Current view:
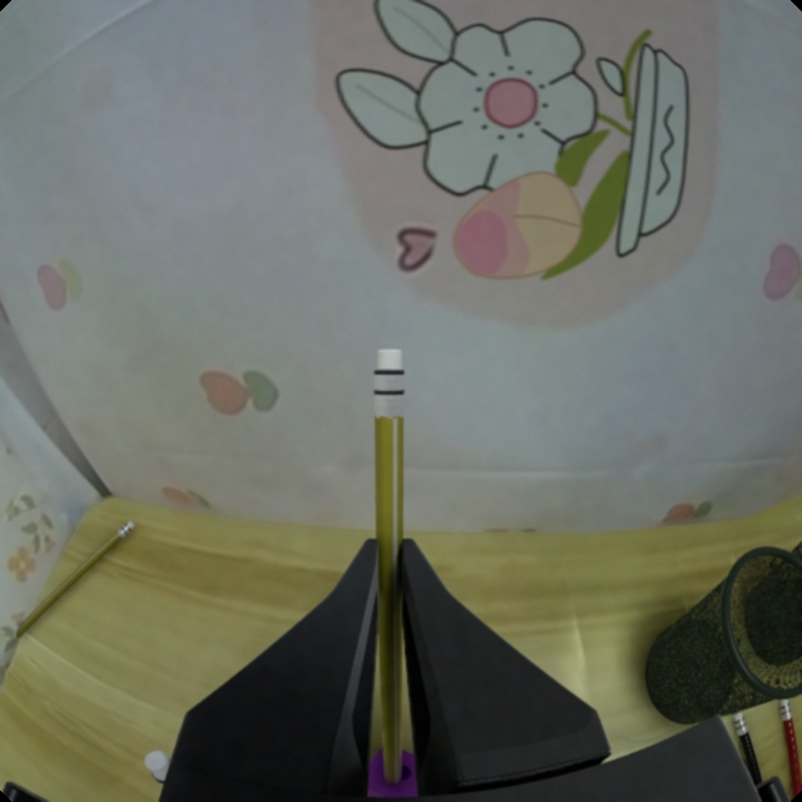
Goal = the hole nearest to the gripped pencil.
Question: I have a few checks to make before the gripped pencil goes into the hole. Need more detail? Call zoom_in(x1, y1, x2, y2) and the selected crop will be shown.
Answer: zoom_in(330, 672, 460, 802)
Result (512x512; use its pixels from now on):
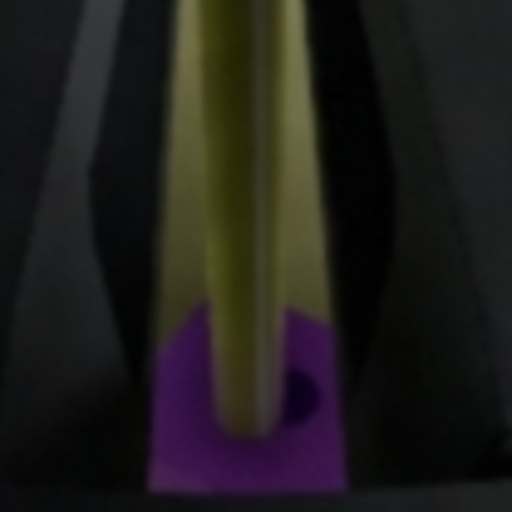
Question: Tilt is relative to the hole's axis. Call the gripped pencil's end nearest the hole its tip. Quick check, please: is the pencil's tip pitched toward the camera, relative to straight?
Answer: Yes
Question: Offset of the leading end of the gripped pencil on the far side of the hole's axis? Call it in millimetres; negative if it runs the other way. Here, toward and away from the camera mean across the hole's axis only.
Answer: -2.9
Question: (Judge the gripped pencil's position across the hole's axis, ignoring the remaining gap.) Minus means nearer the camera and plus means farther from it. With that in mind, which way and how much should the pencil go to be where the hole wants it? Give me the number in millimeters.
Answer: +2.9 mm
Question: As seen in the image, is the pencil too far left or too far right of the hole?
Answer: Too far left
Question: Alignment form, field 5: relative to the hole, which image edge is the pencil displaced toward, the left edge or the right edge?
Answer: Left edge
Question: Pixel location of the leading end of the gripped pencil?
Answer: [249, 415]
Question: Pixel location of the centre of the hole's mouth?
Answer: [284, 397]
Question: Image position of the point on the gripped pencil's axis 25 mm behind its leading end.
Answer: [247, 314]
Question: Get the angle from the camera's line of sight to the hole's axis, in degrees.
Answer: 25 deg
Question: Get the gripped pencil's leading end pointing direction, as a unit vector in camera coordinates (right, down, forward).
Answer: [0.00, 1.00, 0.08]
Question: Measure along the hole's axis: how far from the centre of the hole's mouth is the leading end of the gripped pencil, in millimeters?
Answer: 0.3 mm
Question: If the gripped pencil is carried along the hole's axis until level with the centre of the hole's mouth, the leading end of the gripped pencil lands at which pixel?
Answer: [249, 416]
